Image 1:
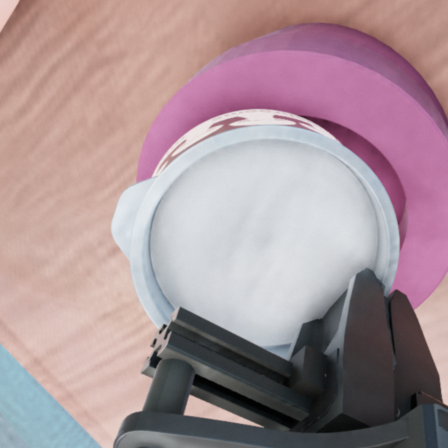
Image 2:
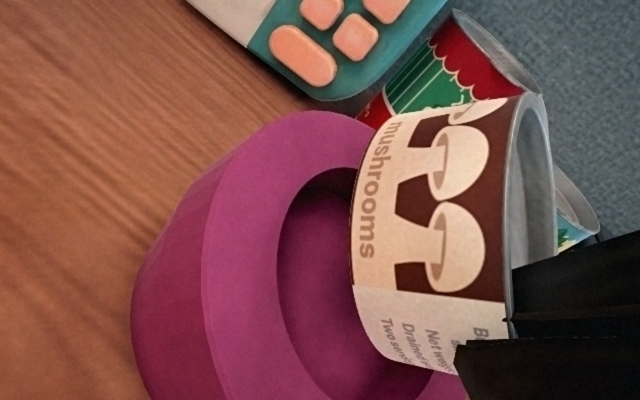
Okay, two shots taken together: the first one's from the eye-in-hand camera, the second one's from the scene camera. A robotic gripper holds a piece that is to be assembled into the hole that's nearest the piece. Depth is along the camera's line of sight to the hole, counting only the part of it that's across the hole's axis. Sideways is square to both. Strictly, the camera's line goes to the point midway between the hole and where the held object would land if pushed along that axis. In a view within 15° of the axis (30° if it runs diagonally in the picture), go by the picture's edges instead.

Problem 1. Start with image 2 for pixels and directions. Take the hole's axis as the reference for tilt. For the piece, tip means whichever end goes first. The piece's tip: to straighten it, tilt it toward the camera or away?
Away, by 10°.

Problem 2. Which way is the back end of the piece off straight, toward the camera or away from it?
Away from the camera, by 10°.

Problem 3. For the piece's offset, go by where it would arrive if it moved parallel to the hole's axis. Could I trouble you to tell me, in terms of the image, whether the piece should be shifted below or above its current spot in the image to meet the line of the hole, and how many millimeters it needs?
Below, 9.9 mm

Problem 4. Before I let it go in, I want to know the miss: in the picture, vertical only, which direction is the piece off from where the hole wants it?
Up

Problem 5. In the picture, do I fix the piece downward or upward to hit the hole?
Fix it downward in the picture.

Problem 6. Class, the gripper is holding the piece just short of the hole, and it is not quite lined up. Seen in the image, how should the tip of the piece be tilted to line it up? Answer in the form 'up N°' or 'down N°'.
down 15°

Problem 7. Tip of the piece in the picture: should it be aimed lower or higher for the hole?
lower

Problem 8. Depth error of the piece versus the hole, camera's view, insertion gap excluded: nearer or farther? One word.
farther

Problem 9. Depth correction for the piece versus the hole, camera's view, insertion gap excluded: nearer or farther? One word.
nearer
